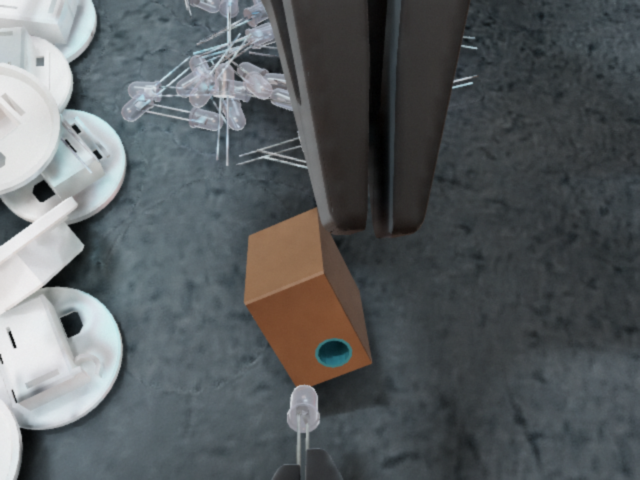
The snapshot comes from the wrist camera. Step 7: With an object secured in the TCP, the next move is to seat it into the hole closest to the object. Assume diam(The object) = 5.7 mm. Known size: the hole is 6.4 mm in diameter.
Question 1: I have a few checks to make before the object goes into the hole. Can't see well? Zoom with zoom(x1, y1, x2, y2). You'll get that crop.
zoom(200, 200, 480, 480)
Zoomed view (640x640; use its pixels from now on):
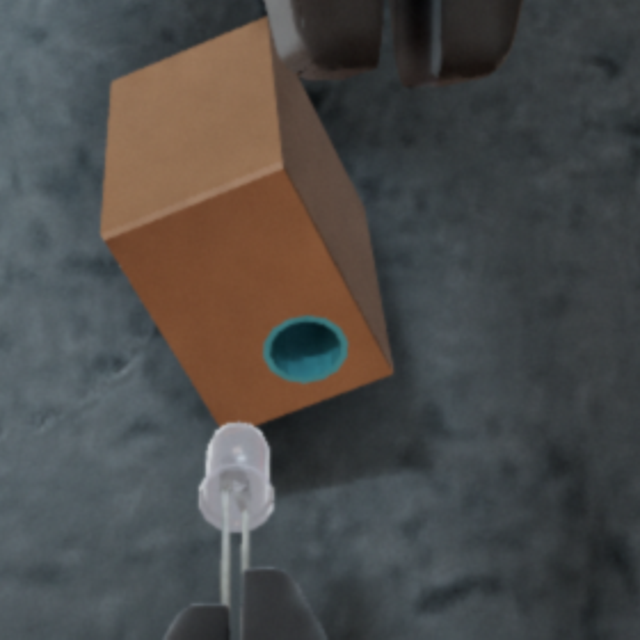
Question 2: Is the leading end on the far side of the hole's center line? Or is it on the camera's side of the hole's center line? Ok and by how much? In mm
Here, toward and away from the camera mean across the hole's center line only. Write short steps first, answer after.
Leading end at [239, 436], hole at [305, 349]
Gap along the axis ≈ 14.5 mm
Pushed straight in, it lands at [233, 322]
Its miss has a component of 32.8 px towards the camera
Scale that way ≈ 8.91 px/mm
Offset = 32.8 / 8.91 = 3.7 mm
So: 3.7 mm to the camera's side
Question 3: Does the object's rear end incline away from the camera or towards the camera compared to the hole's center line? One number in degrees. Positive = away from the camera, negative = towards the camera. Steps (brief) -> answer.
If it were straight, the object would be seen about 42° from end-on
It's seen about 34° from end-on
Its rear end leans 42 - 34 = 8° towards the camera, so its leading end points away from the camera
So: -8
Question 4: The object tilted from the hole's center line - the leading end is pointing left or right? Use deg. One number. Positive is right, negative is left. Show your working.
Leading end at [239, 436]
20 mm back along its center line: [231, 605]
If it were straight, that would be at [248, 634]
The difference has a component of 14.6 px left
At about 14.55 px/mm, that's 14.6 / 14.55 = 1.0 mm
Its rear end leans asin(1.0 / 20) = 3° that way, so its leading end points right
So: 3
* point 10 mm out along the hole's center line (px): [313, 426]
